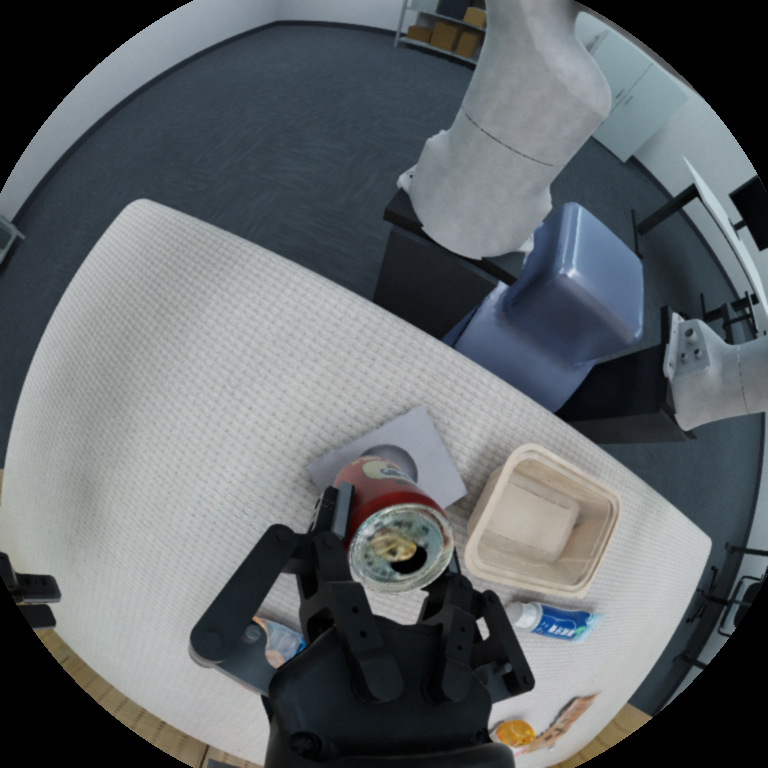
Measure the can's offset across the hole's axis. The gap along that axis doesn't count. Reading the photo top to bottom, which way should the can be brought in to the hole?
Toward the top
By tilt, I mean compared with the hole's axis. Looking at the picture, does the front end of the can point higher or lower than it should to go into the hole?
higher
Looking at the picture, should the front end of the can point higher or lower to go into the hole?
lower
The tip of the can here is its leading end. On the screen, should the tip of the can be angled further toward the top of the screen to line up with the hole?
No
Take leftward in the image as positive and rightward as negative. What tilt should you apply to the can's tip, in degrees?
-4°
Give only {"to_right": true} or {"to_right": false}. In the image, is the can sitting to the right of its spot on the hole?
{"to_right": false}
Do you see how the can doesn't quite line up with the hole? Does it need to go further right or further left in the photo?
It needs to go further right.
